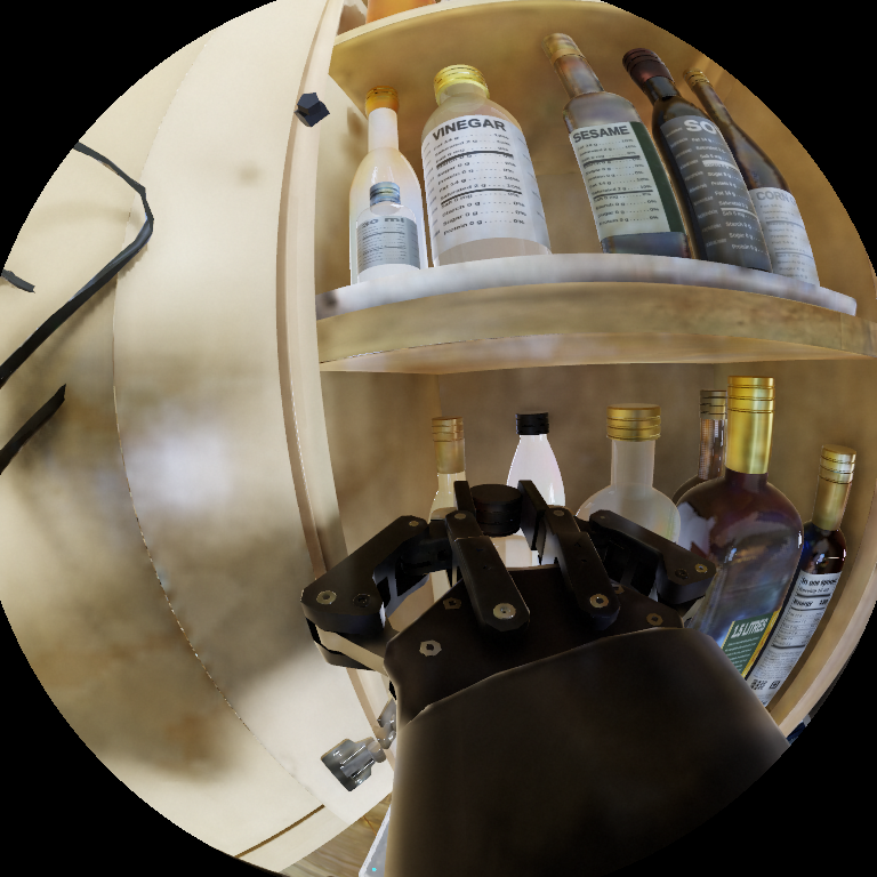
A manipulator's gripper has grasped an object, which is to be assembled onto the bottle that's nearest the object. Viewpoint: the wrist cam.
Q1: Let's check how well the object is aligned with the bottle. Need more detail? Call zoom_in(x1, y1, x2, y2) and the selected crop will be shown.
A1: zoom_in(400, 450, 540, 590)
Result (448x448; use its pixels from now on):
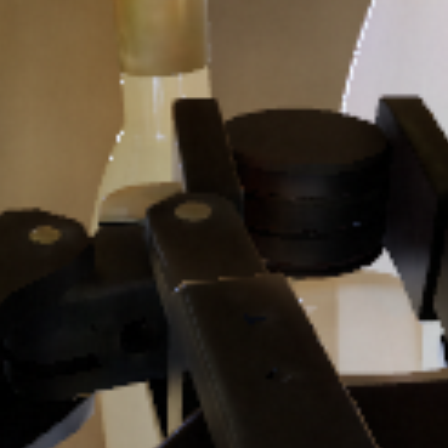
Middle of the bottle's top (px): (351, 302)
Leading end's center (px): (297, 239)
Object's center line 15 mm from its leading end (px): (302, 156)
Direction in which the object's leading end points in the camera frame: [0.00, 0.98, 0.18]
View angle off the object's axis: 65 degrees
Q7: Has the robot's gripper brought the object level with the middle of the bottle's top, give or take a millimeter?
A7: No
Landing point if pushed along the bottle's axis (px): (299, 303)
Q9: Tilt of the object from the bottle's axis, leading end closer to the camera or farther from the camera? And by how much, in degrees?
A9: 0 degrees
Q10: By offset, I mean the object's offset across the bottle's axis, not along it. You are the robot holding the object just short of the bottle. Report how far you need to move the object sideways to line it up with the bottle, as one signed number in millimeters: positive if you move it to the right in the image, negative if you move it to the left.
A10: +9 mm
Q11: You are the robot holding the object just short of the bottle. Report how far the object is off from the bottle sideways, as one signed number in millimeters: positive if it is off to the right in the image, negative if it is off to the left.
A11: -9 mm
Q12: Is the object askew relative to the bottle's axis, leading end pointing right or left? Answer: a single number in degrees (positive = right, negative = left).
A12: -5
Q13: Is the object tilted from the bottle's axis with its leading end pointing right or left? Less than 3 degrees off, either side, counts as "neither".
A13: Left
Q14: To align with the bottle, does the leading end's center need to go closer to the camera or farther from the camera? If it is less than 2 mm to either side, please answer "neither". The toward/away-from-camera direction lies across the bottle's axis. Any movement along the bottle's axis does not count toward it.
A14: neither
